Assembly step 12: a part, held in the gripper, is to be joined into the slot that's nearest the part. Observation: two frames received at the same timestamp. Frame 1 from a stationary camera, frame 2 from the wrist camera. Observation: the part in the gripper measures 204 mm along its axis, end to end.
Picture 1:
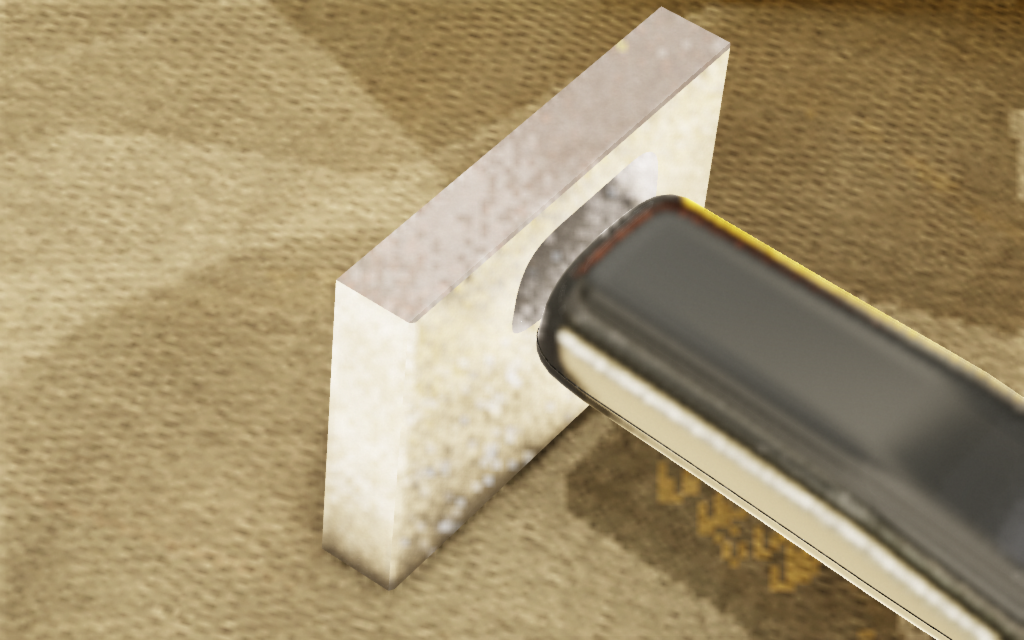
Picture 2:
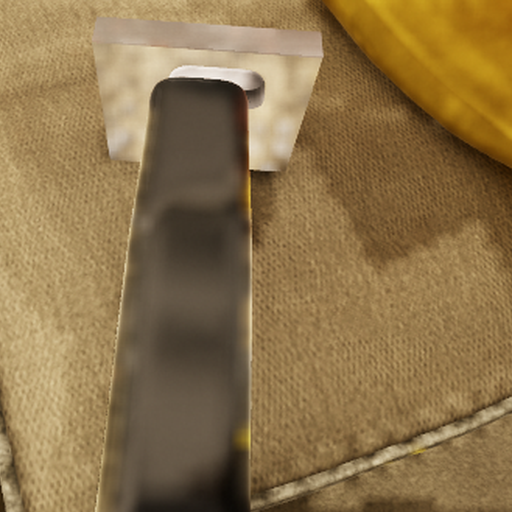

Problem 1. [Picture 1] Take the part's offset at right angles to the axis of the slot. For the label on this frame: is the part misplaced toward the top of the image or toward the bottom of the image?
Bottom

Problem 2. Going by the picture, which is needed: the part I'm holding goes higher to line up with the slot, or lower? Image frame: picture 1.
higher

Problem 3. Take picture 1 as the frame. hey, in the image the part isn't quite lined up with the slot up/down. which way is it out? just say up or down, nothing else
down

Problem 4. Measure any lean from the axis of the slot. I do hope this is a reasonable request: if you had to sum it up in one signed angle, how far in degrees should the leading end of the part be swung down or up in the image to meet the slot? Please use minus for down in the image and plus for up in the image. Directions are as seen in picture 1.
-3°

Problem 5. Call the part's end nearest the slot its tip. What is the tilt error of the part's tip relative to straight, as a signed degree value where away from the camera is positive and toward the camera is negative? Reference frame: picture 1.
-3°

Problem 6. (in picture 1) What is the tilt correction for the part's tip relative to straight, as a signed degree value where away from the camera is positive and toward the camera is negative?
+3°

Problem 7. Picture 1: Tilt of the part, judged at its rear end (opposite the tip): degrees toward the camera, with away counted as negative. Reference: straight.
-3°

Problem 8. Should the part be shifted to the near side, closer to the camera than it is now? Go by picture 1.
No
